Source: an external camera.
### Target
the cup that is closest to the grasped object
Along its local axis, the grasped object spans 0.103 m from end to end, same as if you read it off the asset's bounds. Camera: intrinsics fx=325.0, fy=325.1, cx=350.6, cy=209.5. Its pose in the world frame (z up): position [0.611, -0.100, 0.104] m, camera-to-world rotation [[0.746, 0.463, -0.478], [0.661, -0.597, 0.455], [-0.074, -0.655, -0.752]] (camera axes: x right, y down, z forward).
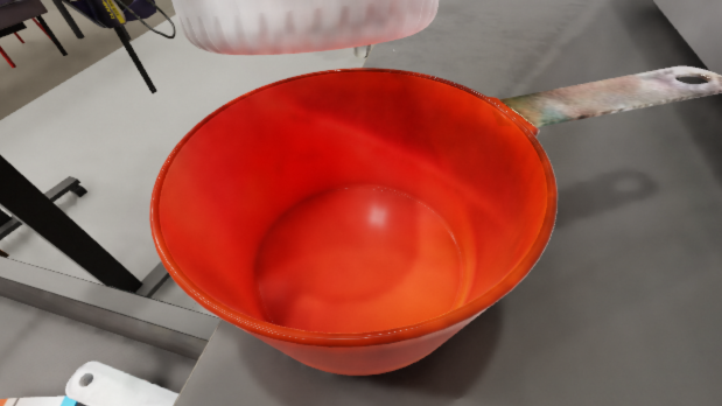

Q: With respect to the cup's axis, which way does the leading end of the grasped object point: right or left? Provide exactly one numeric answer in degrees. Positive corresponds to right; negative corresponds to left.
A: -1.6

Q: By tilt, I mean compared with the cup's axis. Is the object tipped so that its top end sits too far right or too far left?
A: right

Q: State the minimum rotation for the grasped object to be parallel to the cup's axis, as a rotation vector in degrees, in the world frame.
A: [11, 9, 0]

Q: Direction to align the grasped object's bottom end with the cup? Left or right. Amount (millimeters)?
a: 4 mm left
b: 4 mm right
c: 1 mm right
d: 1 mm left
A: b

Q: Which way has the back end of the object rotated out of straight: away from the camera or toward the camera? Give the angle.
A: Away from the camera, 14.0°

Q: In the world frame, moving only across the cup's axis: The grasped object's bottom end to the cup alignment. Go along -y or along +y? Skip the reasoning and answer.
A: -y

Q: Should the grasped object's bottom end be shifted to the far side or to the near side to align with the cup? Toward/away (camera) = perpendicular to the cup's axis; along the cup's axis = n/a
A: Near side

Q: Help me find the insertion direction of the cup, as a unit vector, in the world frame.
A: [0.00, 0.00, -1.00]

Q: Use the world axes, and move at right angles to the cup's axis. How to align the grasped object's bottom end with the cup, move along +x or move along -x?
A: +x

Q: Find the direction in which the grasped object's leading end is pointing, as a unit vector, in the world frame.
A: [0.16, -0.18, -0.97]

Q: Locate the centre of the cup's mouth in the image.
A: (348, 155)

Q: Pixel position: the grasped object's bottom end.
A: (314, 35)

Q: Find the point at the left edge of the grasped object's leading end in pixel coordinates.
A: (199, 46)

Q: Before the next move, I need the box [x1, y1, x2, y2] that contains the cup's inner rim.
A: [162, 70, 548, 331]

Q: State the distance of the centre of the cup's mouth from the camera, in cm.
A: 8.2 cm

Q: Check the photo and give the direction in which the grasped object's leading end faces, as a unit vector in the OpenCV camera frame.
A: [0.07, 0.82, 0.57]

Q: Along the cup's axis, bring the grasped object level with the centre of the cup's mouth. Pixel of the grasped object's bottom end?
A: (327, 124)
